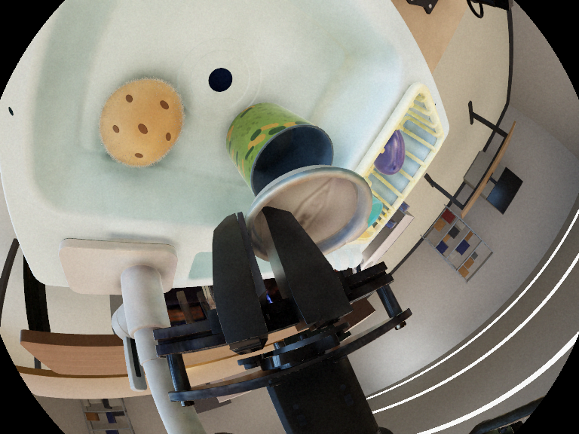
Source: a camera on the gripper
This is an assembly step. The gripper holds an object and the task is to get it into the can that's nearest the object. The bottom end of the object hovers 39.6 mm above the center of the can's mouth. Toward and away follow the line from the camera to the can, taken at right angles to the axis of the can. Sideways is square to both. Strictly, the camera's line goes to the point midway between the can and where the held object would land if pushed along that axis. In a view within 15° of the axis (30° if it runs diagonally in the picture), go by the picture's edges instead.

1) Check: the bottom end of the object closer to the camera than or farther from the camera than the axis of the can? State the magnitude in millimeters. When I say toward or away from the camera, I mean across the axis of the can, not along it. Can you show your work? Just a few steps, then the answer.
Leading end at [307, 213], can at [295, 169]
Gap along the axis ≈ 39.6 mm
Pushed straight in, it lands at [272, 173]
Its miss has a component of 13.7 px closer to the camera
Scale that way ≈ 1.14 px/mm
Offset = 13.7 / 1.14 = 12.0 mm
Answer: closer, 12.0 mm

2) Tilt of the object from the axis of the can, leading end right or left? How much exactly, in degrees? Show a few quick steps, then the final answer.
Leading end at [307, 213]
10 mm back along its center line: [314, 228]
If it were straight, that would be at [318, 226]
The difference has a component of 4.6 px left
At about 2.12 px/mm, that's 4.6 / 2.12 = 2.2 mm
Its back end leans asin(2.2 / 10) = 13° that way, so its leading end points right
Answer: right, 13°

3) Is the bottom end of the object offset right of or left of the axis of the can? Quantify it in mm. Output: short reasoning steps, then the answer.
Leading end at [307, 213], can at [295, 169]
Gap along the axis ≈ 39.6 mm
Pushed straight in, it lands at [272, 173]
Its miss has a component of 19.4 px left
Scale that way ≈ 1.57 px/mm
Offset = 19.4 / 1.57 = 12.4 mm
Answer: left, 12.4 mm
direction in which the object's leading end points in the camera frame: [-0.27, -0.72, 0.63]
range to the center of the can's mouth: 14.2 cm
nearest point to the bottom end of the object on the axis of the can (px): [333, 206]
